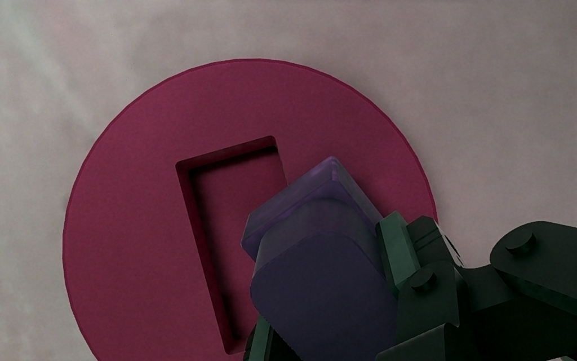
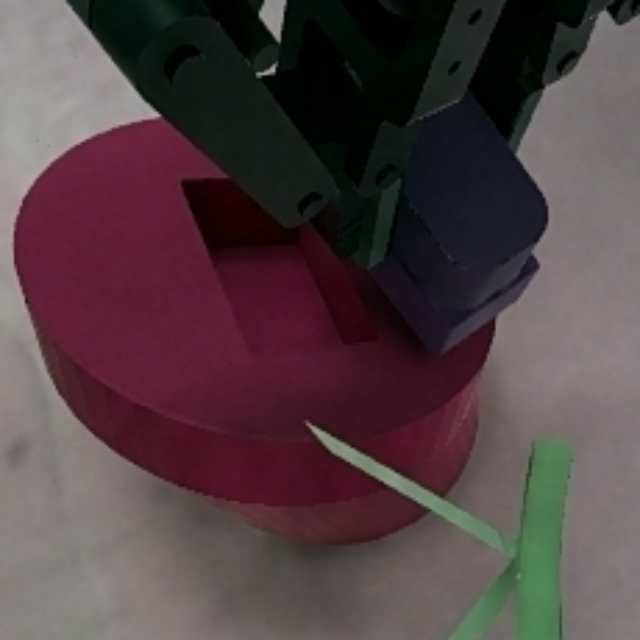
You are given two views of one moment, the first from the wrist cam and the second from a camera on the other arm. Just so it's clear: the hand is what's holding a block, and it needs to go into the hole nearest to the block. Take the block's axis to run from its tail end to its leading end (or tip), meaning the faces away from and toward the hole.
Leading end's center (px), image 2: [406, 229]
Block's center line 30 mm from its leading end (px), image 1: [360, 323]
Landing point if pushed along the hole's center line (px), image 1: [347, 260]
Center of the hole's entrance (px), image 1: [250, 243]
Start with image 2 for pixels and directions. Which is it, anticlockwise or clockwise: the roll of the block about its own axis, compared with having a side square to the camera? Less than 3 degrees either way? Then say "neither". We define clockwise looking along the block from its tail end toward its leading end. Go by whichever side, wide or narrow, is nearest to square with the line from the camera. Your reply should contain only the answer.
Clockwise
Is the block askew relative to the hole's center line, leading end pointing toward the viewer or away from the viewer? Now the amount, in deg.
Away, 25 degrees
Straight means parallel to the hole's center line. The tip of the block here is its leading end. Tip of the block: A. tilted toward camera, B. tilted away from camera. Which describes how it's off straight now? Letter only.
B
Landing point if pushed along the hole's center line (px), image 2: [395, 287]
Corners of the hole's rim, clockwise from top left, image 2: [178, 179], [300, 177], [380, 340], [250, 356]
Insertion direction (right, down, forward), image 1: [0.01, 0.08, 1.00]
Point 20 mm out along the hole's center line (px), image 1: [245, 245]
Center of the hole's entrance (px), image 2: [277, 259]
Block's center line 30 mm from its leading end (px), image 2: [426, 162]
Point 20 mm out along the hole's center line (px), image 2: [280, 193]
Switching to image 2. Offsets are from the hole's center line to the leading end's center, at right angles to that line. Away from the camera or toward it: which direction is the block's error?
Toward the camera.
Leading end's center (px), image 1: [353, 264]
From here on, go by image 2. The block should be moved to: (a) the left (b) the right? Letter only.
a
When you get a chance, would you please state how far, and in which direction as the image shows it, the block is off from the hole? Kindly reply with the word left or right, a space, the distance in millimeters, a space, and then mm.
right 32.5 mm
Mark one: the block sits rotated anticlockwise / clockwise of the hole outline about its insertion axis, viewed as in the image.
anticlockwise
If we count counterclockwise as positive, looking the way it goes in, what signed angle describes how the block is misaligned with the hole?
21°
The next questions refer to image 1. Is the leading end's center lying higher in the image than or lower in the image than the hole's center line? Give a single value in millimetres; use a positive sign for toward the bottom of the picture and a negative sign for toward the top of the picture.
+5.8
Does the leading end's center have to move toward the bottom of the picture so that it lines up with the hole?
No
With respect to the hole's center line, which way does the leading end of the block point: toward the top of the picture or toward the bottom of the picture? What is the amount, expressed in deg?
Up, 25 degrees
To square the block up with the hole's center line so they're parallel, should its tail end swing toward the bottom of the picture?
No
